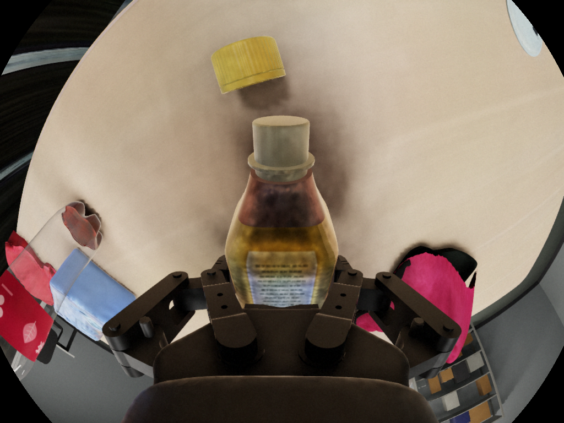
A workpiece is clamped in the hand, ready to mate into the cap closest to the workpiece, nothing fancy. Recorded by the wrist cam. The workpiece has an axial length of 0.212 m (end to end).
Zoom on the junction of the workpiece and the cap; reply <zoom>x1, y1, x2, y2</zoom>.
<zoom>150, 0, 390, 240</zoom>
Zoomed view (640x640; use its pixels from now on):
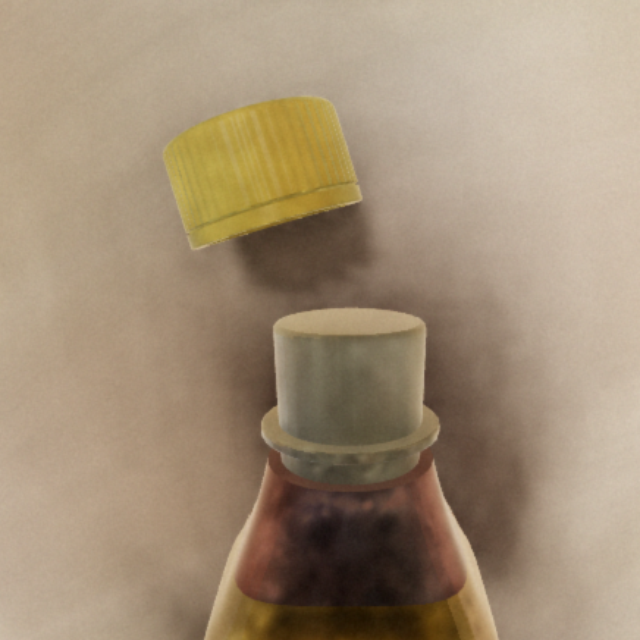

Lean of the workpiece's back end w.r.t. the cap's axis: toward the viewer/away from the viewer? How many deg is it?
Away, 2 deg

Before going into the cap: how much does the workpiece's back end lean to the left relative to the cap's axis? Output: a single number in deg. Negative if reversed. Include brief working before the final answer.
Leading end at (349, 319)
50 mm back along its center line: (351, 563)
If it were straight, that would be at (411, 559)
The difference has a component of 59.3 px to the left
At about 4.85 px/mm, that's 59.3 / 4.85 = 12.2 mm
Its back end leans asin(12.2 / 50) = 14° that way, so its leading end points to the right
So: +14

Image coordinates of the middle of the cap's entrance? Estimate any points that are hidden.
(276, 223)

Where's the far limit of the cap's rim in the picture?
(279, 223)

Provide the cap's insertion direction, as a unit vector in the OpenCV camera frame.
[-0.25, -0.80, -0.55]

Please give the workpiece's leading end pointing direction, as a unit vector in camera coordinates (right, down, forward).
[0.00, -0.81, -0.58]

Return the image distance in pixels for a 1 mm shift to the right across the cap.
5.8

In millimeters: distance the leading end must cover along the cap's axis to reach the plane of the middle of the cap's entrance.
19.4 mm

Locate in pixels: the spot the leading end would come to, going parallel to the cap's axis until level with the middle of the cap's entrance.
(318, 210)
